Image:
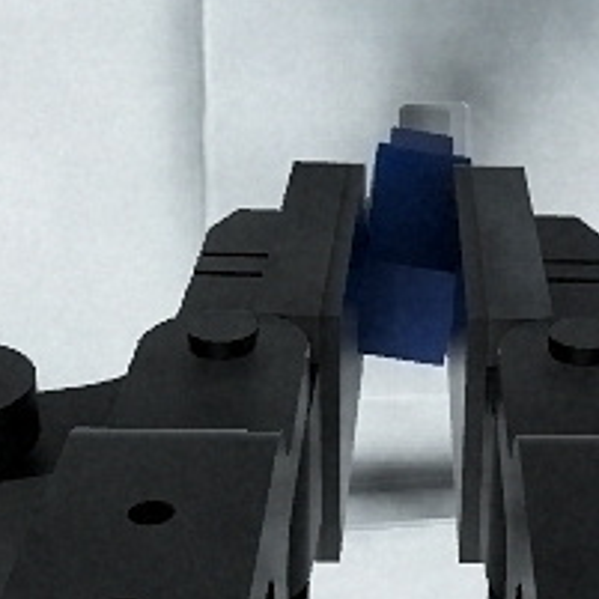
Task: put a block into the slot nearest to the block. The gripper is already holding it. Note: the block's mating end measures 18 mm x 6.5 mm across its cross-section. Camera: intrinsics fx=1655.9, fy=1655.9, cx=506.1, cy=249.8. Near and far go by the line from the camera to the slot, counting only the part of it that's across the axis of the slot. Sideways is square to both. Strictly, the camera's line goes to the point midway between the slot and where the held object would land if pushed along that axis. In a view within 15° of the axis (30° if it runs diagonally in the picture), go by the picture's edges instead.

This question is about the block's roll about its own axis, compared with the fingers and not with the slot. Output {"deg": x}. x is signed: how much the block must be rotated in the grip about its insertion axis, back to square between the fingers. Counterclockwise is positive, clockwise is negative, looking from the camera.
{"deg": 8.8}
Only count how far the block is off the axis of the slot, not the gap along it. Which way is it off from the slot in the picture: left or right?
Left
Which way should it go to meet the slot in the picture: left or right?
Right
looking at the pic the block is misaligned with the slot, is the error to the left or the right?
to the left
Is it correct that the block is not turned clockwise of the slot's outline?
No
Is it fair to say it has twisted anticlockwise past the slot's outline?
No
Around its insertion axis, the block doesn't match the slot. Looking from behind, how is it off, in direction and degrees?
Clockwise by 9.1°
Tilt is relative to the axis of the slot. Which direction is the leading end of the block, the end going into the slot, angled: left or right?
right
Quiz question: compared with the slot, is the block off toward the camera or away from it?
Toward it
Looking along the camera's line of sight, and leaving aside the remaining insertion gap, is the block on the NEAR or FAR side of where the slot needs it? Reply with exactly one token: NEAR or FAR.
NEAR
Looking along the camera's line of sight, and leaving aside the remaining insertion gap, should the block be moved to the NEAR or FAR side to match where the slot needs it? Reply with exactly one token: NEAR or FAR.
FAR
